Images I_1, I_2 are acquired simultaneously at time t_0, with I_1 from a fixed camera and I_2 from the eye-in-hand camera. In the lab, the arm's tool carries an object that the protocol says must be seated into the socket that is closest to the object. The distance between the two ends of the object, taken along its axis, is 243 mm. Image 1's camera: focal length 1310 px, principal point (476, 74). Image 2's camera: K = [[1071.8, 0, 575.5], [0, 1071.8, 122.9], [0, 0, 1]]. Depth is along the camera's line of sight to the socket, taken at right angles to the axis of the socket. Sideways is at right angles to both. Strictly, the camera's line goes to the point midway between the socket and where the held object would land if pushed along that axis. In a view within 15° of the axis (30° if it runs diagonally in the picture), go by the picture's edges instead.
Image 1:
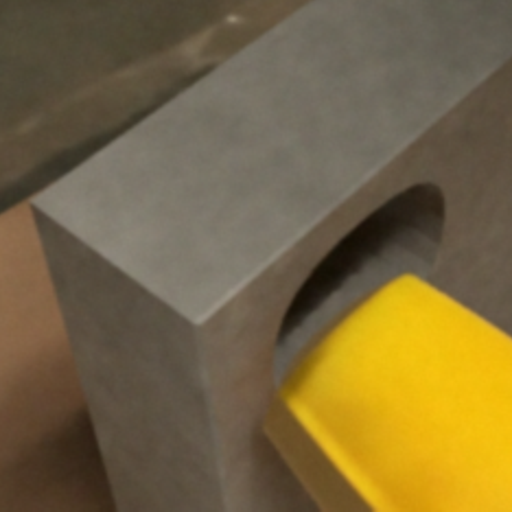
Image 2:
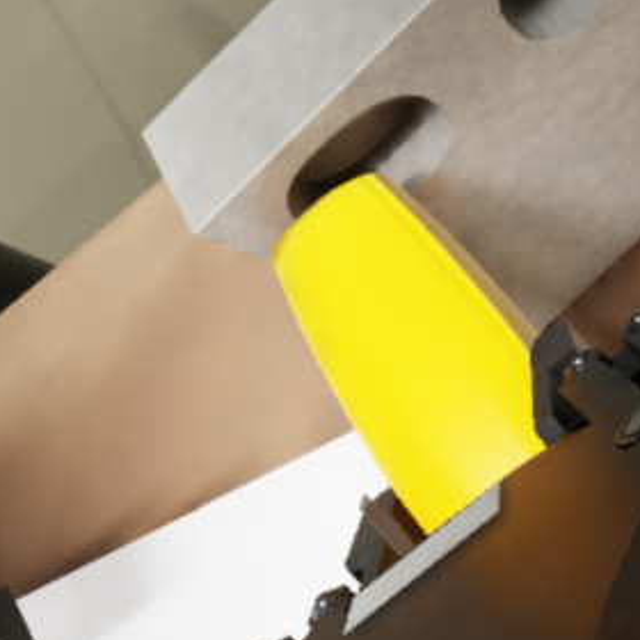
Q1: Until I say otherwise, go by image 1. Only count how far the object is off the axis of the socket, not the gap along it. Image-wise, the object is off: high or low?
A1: Low
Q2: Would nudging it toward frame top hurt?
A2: No
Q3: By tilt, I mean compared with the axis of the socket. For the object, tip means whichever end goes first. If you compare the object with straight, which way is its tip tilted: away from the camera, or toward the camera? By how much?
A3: Toward the camera, 11 degrees
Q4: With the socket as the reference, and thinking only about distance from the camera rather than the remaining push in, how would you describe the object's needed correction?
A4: Further from the camera
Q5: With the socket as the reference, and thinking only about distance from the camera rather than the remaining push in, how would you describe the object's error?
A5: Closer to the camera than the target
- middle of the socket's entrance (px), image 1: (364, 290)
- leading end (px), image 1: (322, 336)
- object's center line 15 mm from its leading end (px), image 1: (415, 422)
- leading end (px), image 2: (325, 210)
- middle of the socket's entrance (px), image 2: (372, 166)
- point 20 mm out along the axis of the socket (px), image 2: (424, 243)
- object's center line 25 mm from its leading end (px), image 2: (403, 320)
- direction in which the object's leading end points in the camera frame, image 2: [-0.61, -0.71, 0.35]
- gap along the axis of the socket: 2.6 mm
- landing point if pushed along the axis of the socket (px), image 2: (319, 200)
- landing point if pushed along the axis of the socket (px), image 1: (306, 325)
